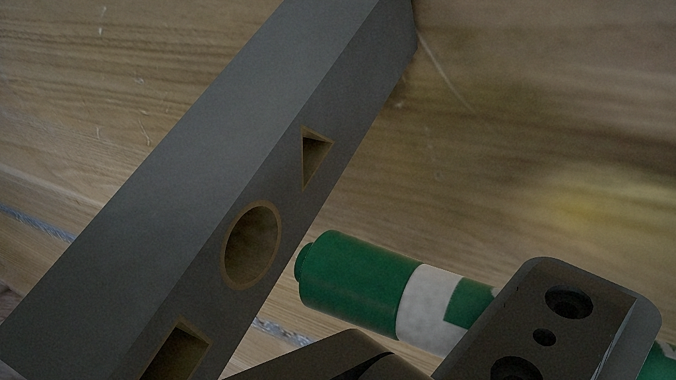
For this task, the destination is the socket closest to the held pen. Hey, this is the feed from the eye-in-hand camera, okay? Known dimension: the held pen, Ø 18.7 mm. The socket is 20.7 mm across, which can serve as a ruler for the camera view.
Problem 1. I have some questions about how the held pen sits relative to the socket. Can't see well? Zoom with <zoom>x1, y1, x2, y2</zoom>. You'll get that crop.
<zoom>170, 10, 540, 380</zoom>
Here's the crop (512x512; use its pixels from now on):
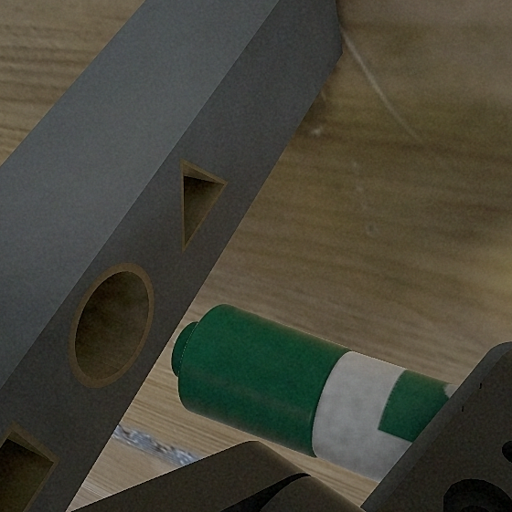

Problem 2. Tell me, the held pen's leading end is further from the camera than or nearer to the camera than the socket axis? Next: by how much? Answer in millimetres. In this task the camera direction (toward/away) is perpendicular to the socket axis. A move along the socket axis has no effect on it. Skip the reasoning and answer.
nearer, 2.6 mm

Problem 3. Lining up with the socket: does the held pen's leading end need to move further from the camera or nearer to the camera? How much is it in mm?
further, 2.6 mm

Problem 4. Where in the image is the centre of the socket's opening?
(114, 325)

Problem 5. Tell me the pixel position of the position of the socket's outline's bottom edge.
(93, 378)

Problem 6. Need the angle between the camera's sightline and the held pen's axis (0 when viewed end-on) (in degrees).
61 deg

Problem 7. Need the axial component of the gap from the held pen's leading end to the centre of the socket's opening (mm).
17.7 mm

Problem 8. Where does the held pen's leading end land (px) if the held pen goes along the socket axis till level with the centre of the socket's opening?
(107, 320)

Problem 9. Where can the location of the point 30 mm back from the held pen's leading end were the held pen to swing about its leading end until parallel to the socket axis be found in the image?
(353, 409)
